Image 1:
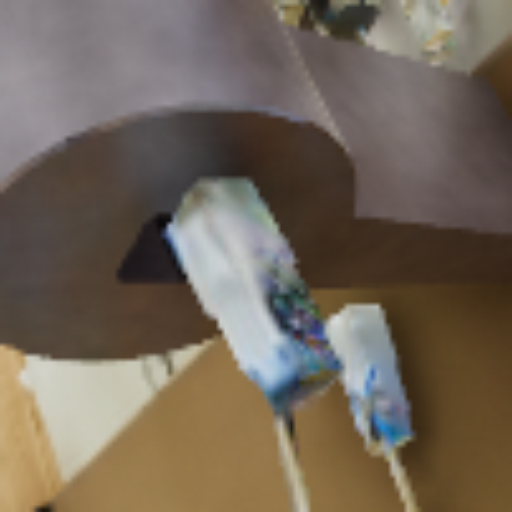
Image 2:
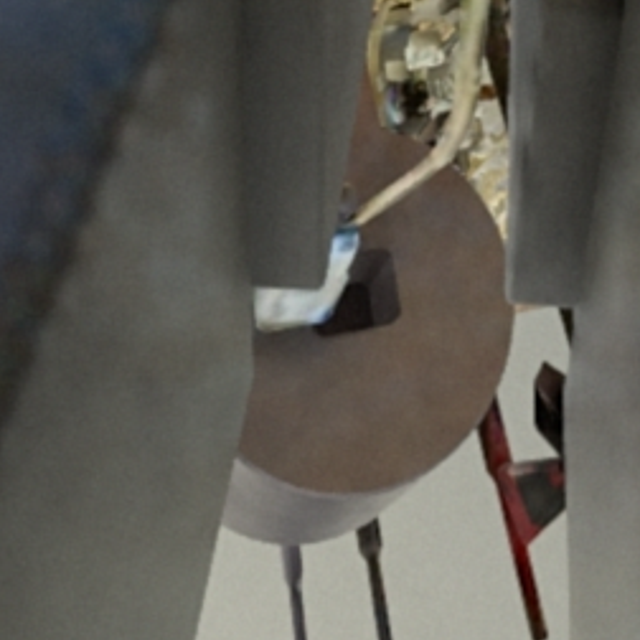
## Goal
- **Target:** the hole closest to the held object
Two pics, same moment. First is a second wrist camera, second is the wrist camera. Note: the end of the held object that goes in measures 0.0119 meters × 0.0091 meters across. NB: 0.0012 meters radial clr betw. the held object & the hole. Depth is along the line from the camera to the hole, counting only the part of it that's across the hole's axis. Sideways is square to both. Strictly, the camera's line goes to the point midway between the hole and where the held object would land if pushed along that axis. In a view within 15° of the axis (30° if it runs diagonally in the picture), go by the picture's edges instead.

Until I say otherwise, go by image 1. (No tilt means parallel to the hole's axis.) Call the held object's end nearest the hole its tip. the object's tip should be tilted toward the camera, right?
no

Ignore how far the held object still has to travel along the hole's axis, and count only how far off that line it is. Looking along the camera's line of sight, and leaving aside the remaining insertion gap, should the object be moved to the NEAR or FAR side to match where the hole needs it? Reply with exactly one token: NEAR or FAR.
FAR

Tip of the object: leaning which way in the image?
Left

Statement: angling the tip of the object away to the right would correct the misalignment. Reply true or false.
true

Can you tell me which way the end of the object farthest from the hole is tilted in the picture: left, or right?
Right

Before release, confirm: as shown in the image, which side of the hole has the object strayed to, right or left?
Right
